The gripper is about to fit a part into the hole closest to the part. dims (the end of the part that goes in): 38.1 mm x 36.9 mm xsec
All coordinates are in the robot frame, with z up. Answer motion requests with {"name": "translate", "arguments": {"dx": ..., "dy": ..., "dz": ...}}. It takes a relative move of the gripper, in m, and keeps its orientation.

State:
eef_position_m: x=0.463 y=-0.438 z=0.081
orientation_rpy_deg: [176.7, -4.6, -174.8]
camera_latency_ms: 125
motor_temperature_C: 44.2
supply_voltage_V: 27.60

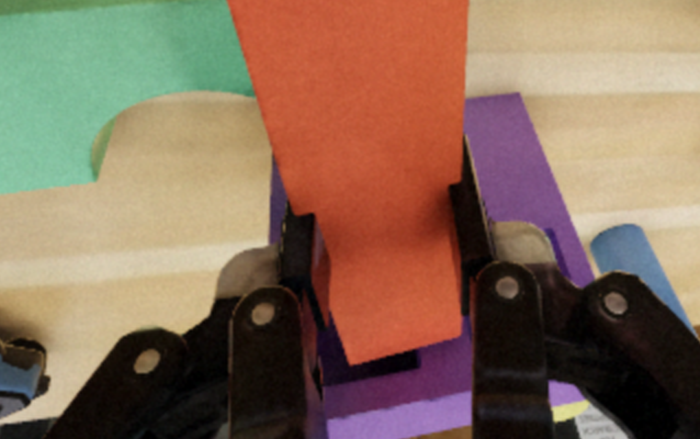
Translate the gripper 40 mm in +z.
{"name": "translate", "arguments": {"dx": 0.000, "dy": 0.000, "dz": 0.040}}
